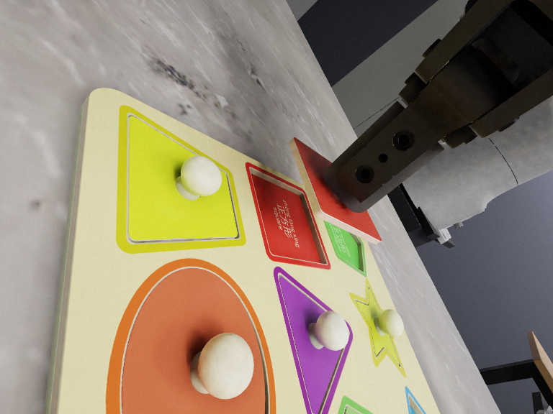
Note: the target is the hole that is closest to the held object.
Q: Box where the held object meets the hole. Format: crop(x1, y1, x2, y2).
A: crop(170, 110, 370, 310)
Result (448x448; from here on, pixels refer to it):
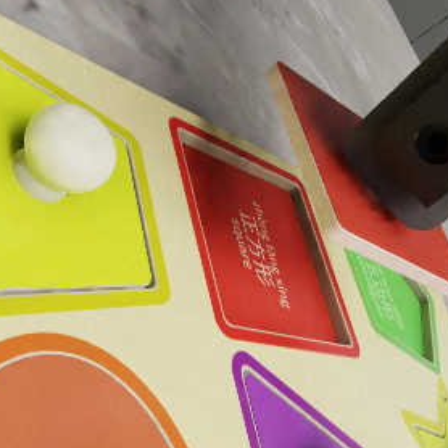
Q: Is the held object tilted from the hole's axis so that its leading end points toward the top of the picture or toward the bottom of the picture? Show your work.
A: Leading end at [363, 186]
10 mm back along its center line: [404, 155]
If it were straight, that would be at [407, 160]
The difference has a component of 5.9 px toward the top of the picture
At about 5.37 px/mm, that's 5.9 / 5.37 = 1.1 mm
Its rear end leans asin(1.1 / 10) = 6° that way, so its leading end points toward the bottom of the picture
Answer: Down
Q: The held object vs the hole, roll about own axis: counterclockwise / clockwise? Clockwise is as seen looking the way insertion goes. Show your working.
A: Across its leading end, its midline runs from [331, 114] to [401, 275]
Matched to the hole, that would run from [322, 109] to [411, 279]
So it's rolled about 8° clockwise
Answer: Clockwise
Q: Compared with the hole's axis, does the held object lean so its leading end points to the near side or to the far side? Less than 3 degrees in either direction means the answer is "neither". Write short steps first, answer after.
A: Leading end at [363, 186]
10 mm back along its center line: [404, 155]
If it were straight, that would be at [407, 160]
The difference has a component of 0.1 px to the near side
At about 1.35 px/mm, that's 0.1 / 1.35 = 0.1 mm
Its rear end leans asin(0.1 / 10) = 1° that way, so its leading end points to the far side
Answer: neither
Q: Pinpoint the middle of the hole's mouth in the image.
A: [269, 241]
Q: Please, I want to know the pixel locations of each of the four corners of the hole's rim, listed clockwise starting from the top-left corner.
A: [177, 127], [298, 184], [353, 346], [226, 324]
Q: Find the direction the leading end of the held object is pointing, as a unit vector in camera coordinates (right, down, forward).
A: [-0.67, 0.57, 0.48]
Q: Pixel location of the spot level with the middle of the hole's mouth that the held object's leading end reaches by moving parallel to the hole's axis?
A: [268, 243]
